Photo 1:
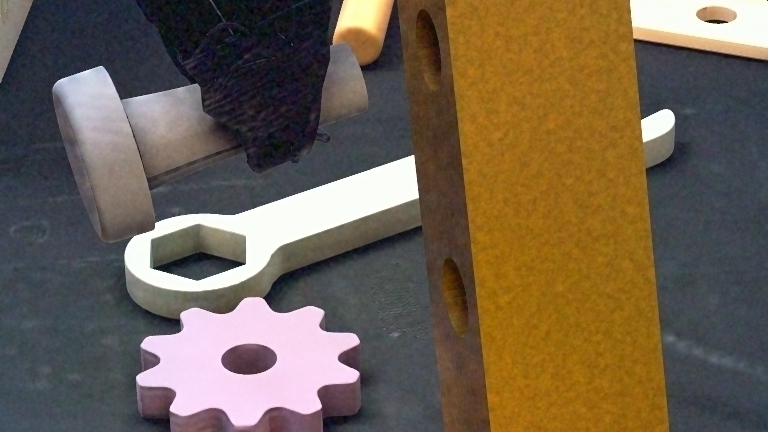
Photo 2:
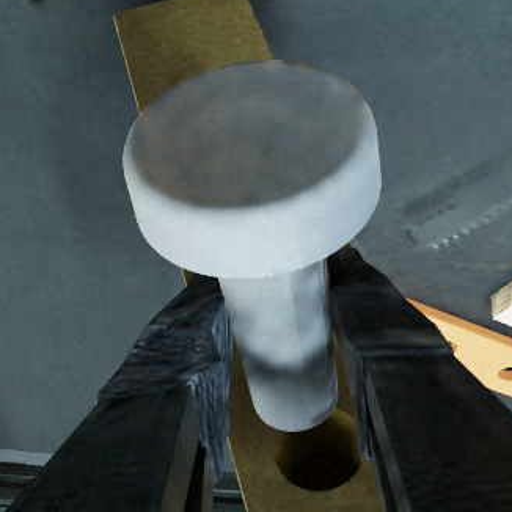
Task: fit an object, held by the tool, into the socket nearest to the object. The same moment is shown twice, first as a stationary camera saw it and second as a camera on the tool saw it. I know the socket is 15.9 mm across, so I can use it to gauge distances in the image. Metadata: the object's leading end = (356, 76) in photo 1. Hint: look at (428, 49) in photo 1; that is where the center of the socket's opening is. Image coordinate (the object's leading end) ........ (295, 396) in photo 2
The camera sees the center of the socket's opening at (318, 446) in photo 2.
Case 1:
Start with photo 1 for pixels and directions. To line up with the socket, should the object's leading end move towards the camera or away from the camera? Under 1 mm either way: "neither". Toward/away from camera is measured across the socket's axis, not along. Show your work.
Photo 1: leading end at (356, 76), socket at (428, 49)
Photo 2: leading end at (295, 396), socket at (318, 446)
Let g be the gap along the axis, d the offset away from photo 1's camera, and s the offset downward in photo 1
s ≈ 2.8 mm
In photo 1 it looks 14.4 mm out along the axis: 0.96 g + 0.27 d = 14.4
In photo 2 it looks -2.3 mm across the axis (right is positive): 0.95 d - 0.31 s = -2.3
Solving: g = 15.4 mm, d = -1.5 mm
Final answer: Away
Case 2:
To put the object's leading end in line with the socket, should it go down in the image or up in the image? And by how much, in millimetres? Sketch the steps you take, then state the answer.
Leading end at (356, 76), socket at (428, 49)
Gap along the axis ≈ 15.4 mm
Pushed straight in, it lands at (432, 63)
Its miss has a component of 14.8 px down in the image
Scale that way ≈ 5.21 px/mm
Offset = 14.8 / 5.21 = 2.8 mm
Final answer: 2.8 mm up
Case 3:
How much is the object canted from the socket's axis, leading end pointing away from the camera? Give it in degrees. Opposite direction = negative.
-3
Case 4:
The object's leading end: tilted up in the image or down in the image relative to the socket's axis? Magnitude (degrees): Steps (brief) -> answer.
Leading end at (356, 76)
50 mm back along its center line: (106, 154)
If it were straight, that would be at (98, 117)
The difference has a component of 38.6 px down in the image
At about 5.36 px/mm, that's 38.6 / 5.36 = 7.2 mm
Its back end leans asin(7.2 / 50) = 8° that way, so its leading end points up in the image
Final answer: 8 deg up
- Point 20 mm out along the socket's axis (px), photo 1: (328, 65)
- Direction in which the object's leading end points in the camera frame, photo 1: [0.93, -0.30, 0.19]
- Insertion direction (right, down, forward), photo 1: [0.95, -0.17, 0.25]
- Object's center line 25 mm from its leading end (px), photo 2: (276, 293)
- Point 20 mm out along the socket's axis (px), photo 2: (309, 392)
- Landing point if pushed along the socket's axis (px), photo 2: (303, 437)
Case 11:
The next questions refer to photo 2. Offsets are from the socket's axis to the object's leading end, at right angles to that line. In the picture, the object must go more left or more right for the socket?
More right
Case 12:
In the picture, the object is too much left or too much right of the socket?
Too much left
